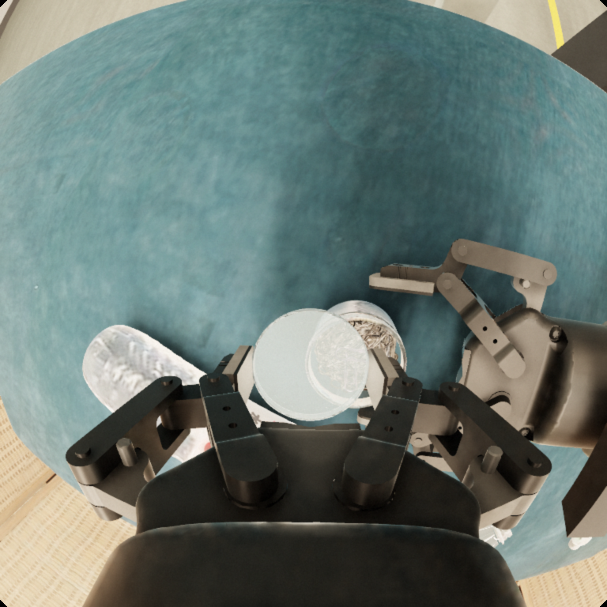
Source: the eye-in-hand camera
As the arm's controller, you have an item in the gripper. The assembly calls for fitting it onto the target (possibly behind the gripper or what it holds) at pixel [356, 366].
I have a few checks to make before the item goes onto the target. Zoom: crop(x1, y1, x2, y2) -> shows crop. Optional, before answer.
crop(160, 170, 460, 470)
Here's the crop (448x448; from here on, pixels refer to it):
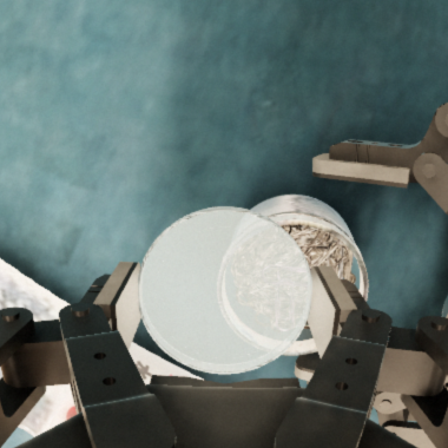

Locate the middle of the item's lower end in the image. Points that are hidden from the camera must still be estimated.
(224, 290)

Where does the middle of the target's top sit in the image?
(292, 293)

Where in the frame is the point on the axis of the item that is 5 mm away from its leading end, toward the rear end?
(224, 295)

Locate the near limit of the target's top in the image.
(304, 219)

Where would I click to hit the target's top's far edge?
(281, 356)

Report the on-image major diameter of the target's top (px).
151

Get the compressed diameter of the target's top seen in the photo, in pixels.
136

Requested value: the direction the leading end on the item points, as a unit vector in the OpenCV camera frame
[0.02, -0.12, 0.99]

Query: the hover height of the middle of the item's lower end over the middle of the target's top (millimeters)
7

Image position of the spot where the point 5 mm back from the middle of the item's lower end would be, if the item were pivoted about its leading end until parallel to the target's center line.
(223, 296)

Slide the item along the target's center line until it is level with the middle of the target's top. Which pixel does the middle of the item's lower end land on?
(227, 282)

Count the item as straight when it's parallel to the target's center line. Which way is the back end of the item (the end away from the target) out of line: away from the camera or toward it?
Toward it

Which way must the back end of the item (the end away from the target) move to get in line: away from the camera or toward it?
Away from the camera

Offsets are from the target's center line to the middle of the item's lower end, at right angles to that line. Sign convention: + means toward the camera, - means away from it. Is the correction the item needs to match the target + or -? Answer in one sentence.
The correction is -.

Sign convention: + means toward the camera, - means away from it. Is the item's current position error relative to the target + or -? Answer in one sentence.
The error is +.

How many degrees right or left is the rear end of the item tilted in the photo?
7° right.
